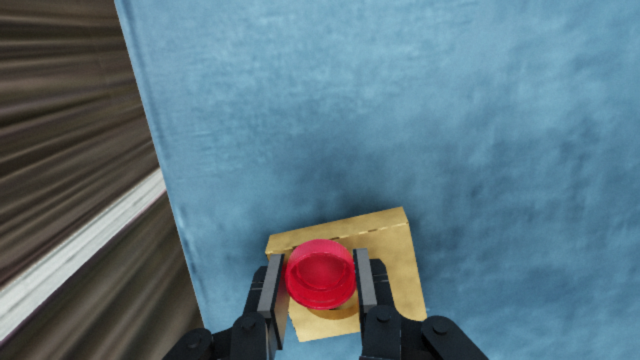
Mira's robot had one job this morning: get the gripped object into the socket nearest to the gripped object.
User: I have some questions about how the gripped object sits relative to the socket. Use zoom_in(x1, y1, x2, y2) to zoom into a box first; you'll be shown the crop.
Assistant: zoom_in(170, 70, 440, 340)
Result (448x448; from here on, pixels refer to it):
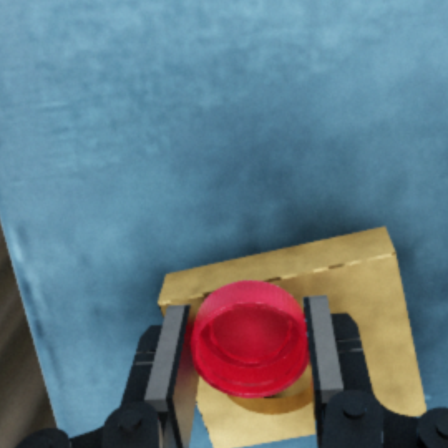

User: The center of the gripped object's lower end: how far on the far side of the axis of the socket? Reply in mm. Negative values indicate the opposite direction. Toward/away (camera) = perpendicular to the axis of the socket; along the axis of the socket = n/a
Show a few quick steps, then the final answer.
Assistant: Leading end at (250, 324), socket at (272, 371)
Gap along the axis ≈ 7.4 mm
Pushed straight in, it lands at (251, 309)
Its miss has a component of 61.4 px toward the camera
Scale that way ≈ 2.63 px/mm
Offset = 61.4 / 2.63 = 23.3 mm
Answer: -23.3

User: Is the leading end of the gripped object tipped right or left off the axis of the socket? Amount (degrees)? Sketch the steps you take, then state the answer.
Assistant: Leading end at (250, 324)
10 mm back along its center line: (250, 347)
If it were straight, that would be at (249, 346)
The difference has a component of 0.7 px right
At about 3.63 px/mm, that's 0.7 / 3.63 = 0.2 mm
Its tail end leans asin(0.2 / 10) = 1° that way, so its leading end points left
Answer: left, 1°

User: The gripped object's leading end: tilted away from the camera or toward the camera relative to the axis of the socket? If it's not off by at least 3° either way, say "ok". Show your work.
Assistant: If it were straight, the gripped object would be seen about 37° from end-on
It's seen about 37° from end-on
Its tail end leans 37 - 37 = 0°
Answer: ok
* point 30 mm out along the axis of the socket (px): (272, 447)
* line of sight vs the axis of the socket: 41°
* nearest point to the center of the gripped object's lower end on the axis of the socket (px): (272, 388)
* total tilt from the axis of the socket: 1°
